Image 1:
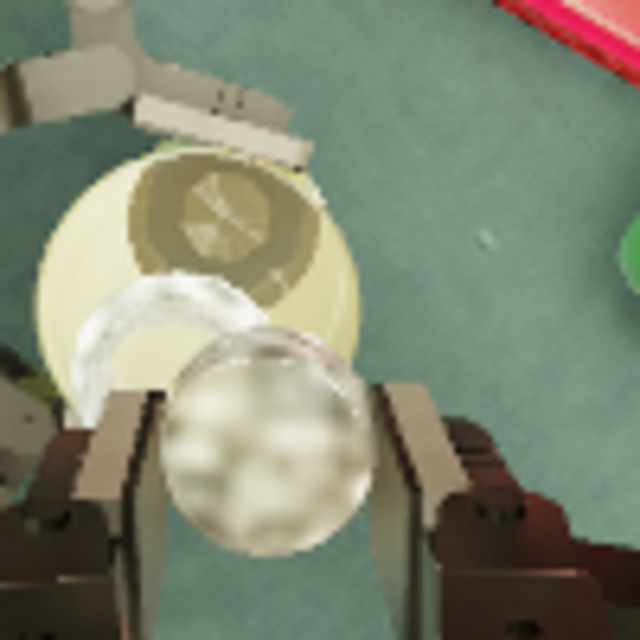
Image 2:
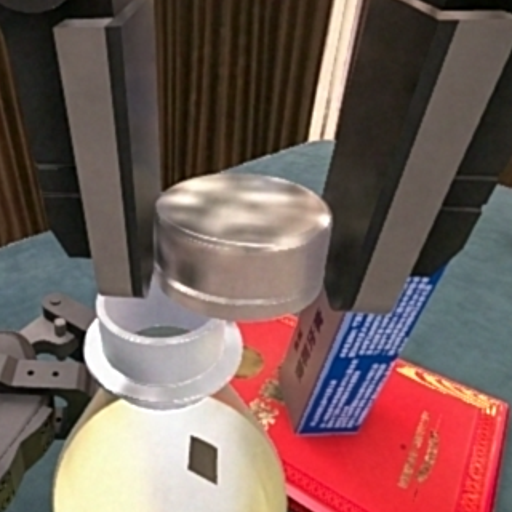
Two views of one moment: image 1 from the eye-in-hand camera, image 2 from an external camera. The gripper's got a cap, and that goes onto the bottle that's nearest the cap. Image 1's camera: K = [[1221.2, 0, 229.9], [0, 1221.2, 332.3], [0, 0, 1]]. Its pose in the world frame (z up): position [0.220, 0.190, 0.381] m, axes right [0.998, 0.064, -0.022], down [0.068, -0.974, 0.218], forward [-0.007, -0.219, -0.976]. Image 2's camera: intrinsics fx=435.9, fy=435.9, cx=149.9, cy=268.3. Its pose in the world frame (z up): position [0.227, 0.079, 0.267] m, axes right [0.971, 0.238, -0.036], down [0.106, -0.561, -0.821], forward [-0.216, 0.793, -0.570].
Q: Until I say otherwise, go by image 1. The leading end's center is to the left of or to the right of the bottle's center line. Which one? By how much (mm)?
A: Right, 13 mm

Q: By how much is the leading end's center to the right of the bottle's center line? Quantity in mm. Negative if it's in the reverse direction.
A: 13
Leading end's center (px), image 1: (266, 428)
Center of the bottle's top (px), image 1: (172, 397)
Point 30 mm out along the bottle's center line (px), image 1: (154, 466)
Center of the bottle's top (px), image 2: (161, 297)
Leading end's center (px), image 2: (235, 269)
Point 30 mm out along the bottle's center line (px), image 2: (156, 141)
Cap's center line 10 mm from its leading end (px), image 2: (239, 216)
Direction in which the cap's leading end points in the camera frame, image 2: [0.03, 0.84, 0.54]
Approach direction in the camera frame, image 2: [0.04, 0.82, 0.57]
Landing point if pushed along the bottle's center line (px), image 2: (231, 309)
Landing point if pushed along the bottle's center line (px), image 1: (266, 410)
